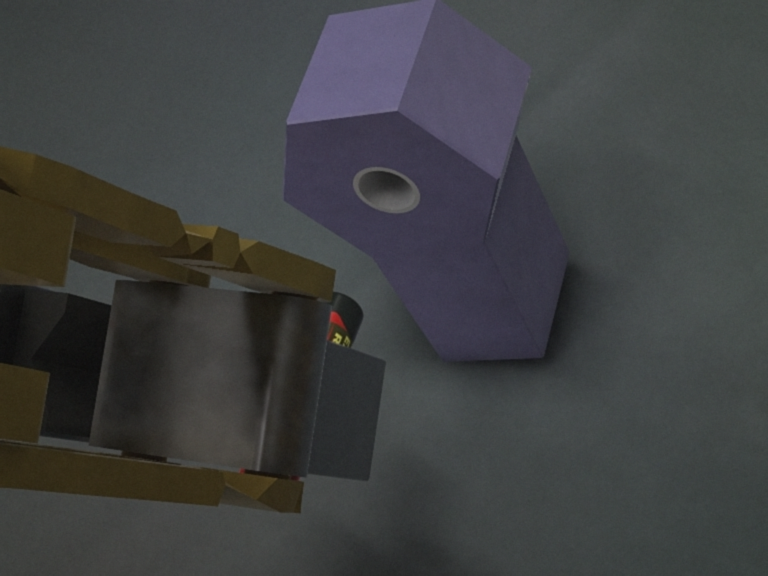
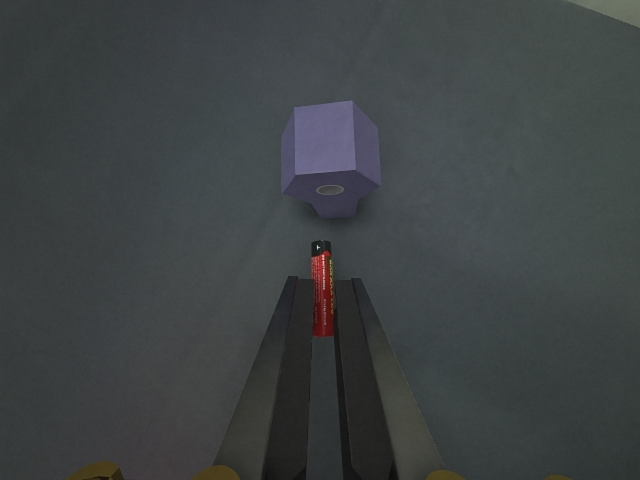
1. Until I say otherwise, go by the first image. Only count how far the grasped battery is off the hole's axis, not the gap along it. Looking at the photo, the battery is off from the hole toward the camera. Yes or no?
No

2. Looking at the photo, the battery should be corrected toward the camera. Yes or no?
Yes

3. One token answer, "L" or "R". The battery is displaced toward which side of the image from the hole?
L

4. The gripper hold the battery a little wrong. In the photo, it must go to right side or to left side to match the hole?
Right side

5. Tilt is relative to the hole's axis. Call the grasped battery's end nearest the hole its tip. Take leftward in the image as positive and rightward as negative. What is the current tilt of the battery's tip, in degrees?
-3°

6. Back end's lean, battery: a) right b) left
b

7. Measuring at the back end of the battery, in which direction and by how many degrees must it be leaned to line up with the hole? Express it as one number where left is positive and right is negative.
-3°

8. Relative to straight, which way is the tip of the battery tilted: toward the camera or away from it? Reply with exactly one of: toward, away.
away
